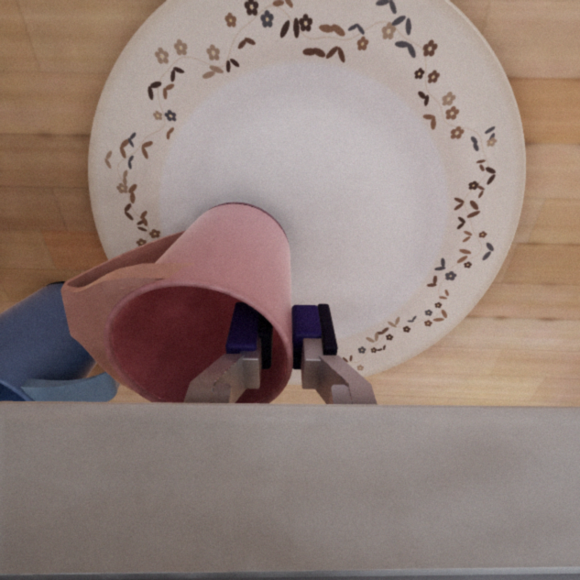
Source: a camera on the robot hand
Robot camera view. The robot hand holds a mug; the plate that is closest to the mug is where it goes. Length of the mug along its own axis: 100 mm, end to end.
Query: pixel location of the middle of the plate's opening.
[301, 240]

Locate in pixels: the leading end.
[240, 251]

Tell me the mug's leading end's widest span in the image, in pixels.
101

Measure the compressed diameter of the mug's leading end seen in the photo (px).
88

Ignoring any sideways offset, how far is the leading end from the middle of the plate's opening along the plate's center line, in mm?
4 mm

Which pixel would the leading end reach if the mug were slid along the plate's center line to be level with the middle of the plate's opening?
[241, 248]

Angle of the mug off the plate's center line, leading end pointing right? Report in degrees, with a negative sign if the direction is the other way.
-1.3

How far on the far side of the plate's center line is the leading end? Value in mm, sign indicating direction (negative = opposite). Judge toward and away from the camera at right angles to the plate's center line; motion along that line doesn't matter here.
16

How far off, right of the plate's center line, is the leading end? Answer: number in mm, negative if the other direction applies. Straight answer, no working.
-37

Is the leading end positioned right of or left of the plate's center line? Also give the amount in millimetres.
37 mm left

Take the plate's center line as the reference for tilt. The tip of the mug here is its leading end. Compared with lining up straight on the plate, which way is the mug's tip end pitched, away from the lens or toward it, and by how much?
Toward the lens, 1.6°

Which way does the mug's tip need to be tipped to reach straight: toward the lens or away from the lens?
Away from the lens, by 1.6°.

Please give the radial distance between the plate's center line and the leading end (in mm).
41
